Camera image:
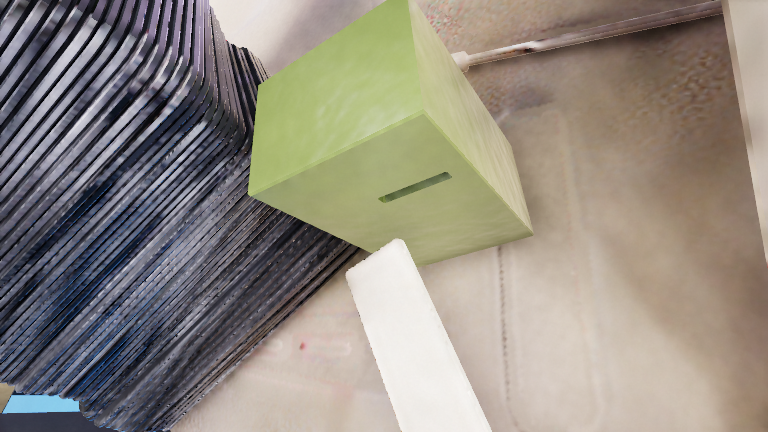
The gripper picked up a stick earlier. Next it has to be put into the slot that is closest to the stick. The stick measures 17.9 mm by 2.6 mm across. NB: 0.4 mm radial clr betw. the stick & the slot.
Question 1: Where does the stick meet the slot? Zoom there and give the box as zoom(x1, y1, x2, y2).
zoom(220, 72, 580, 432)
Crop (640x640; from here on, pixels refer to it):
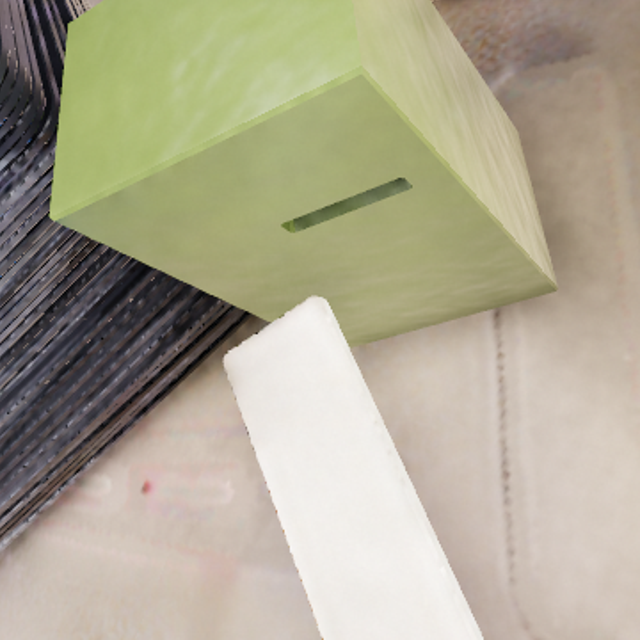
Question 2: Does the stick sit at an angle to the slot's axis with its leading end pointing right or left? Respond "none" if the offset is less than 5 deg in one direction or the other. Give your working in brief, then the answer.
Leading end at (271, 326)
30 mm back along its center line: (357, 537)
If it were straight, that would be at (284, 556)
The difference has a component of 74.8 px right
At about 8.24 px/mm, that's 74.8 / 8.24 = 9.1 mm
Its back end leans asin(9.1 / 30) = 18° that way, so its leading end points left
So: left
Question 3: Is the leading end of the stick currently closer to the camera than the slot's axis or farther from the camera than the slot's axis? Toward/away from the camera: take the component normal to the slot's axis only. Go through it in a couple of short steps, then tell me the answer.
Leading end at (271, 326), slot at (344, 206)
Gap along the axis ≈ 10.9 mm
Pushed straight in, it lands at (267, 257)
Its miss has a component of 43.4 px farther from the camera
Scale that way ≈ 3.41 px/mm
Offset = 43.4 / 3.41 = 12.7 mm
So: farther
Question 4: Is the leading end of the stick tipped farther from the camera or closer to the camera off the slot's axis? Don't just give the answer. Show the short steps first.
If it were straight, the stick would be seen about 69° from end-on
It's seen about 66° from end-on
Its back end leans 69 - 66 = 3° closer to the camera, so its leading end points farther from the camera
So: farther
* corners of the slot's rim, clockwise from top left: (278, 224), (402, 176), (414, 187), (292, 233)
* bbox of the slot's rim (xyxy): [278, 176, 414, 233]
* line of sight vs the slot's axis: 60 deg
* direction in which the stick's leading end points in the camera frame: [-0.36, -0.80, 0.47]
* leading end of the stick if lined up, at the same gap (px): (353, 282)
